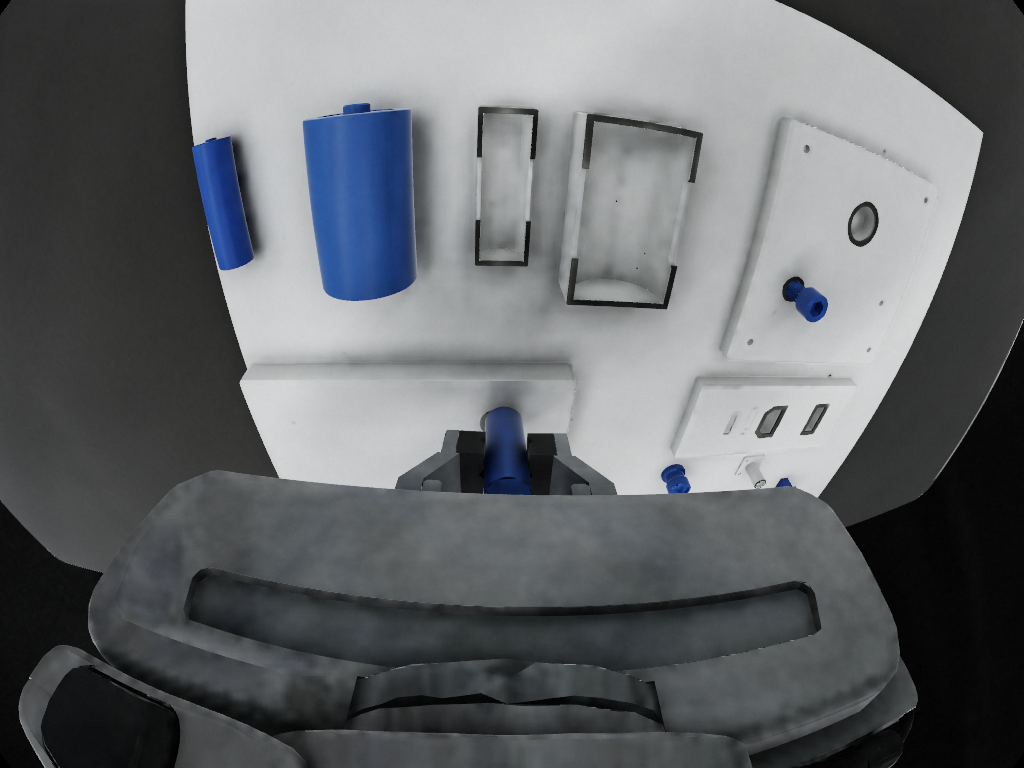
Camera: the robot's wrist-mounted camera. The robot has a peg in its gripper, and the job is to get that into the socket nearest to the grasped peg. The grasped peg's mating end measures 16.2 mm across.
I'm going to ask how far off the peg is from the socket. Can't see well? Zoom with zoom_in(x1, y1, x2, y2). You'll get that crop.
zoom_in(410, 360, 620, 570)
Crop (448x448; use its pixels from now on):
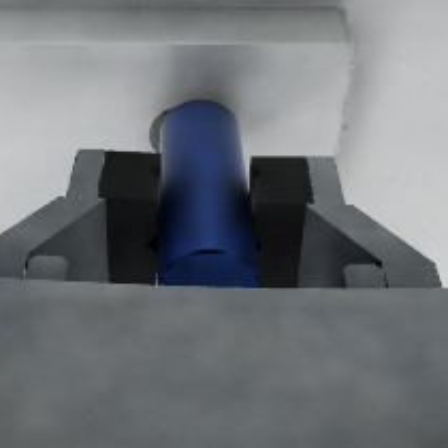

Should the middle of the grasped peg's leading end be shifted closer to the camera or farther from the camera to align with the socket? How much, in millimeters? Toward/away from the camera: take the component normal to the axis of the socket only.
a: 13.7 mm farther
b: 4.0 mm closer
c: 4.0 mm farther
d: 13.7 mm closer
c

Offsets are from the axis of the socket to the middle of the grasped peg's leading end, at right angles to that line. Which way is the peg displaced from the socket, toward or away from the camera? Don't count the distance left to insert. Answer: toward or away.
toward
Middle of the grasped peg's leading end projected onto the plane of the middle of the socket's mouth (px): (199, 120)
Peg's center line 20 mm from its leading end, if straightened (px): (205, 206)
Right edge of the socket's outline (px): (230, 132)
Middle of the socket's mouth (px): (190, 135)
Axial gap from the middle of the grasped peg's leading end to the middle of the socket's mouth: 4.0 mm
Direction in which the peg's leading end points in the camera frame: [-0.04, -0.42, 0.91]
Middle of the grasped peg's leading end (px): (200, 133)

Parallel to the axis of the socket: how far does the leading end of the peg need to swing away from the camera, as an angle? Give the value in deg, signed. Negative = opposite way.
-13

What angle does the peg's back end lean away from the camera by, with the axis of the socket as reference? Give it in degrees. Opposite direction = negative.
-13
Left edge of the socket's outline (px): (149, 137)
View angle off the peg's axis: 30°
